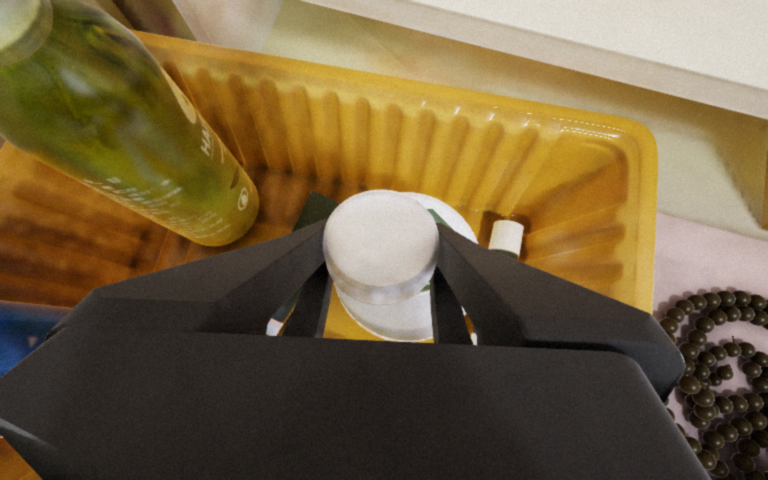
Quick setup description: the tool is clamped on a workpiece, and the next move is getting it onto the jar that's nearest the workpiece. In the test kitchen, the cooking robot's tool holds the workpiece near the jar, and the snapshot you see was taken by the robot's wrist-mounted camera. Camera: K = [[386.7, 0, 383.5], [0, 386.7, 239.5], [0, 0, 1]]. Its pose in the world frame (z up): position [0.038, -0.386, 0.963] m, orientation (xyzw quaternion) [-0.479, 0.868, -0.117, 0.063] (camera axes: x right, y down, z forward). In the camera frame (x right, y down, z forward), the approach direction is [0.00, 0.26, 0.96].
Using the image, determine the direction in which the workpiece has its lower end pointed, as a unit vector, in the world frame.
[-0.23, 0.15, -0.96]

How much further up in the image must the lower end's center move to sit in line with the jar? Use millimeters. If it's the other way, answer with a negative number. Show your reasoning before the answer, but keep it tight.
Lower end at (381, 252), jar at (416, 244)
Gap along the axis ≈ 15.3 mm
Pushed straight on, it lands at (381, 263)
Its miss has a component of 19.2 px down in the image
Scale that way ≈ 2.98 px/mm
Offset = 19.2 / 2.98 = 6.4 mm
Final answer: 6.4

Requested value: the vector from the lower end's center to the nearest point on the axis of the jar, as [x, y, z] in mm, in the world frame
[-0.8, -13.3, 0.0]

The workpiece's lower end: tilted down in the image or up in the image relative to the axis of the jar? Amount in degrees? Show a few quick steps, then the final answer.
Lower end at (381, 252)
10 mm back along its center line: (381, 234)
If it were straight, that would be at (380, 243)
The difference has a component of 9.9 px up in the image
At about 3.67 px/mm, that's 9.9 / 3.67 = 2.7 mm
Its upper end leans asin(2.7 / 10) = 16° that way, so its lower end points down in the image
Final answer: 16 deg down

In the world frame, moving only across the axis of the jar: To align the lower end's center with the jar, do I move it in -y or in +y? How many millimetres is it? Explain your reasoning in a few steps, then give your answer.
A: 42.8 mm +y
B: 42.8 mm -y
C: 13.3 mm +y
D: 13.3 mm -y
Move right ≈ 11.6 mm, along [-0.53, -0.85, 0.00]
Move down in the image ≈ -6.4 mm, along [-0.85, 0.53, 0.00]
y: 11.6 × -0.85 + -6.4 × 0.53 = -13.3 mm
Final answer: D

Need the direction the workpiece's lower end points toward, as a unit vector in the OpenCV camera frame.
[-0.01, 0.51, 0.86]

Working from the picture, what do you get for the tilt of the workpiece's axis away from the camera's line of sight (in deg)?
29
